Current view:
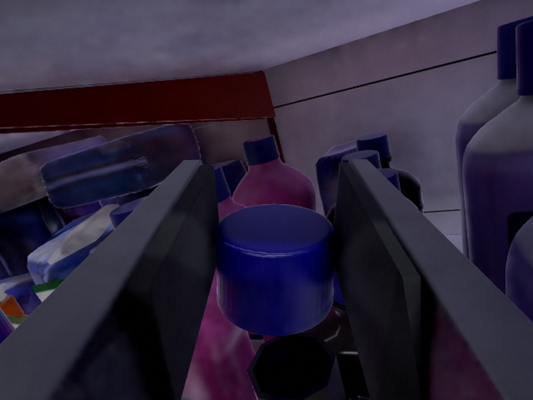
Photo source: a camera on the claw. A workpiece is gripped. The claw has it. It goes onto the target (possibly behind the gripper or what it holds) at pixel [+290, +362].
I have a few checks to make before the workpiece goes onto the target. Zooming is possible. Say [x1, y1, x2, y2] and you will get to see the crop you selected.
[90, 120, 370, 400]
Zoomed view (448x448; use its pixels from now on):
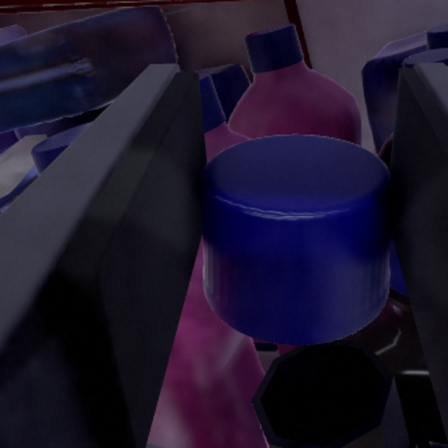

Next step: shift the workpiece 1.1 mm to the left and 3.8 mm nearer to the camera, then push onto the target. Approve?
Not yet. Swing the workpiece's back end 13° to the left and 5° further from the camera, pivoting on its leading end. Then make that move, and push it straight on.
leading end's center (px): (295, 277)
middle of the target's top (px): (321, 387)
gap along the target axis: 18.3 mm
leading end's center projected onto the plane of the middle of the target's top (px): (322, 368)
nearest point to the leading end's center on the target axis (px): (293, 293)
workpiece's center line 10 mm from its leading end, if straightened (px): (279, 221)
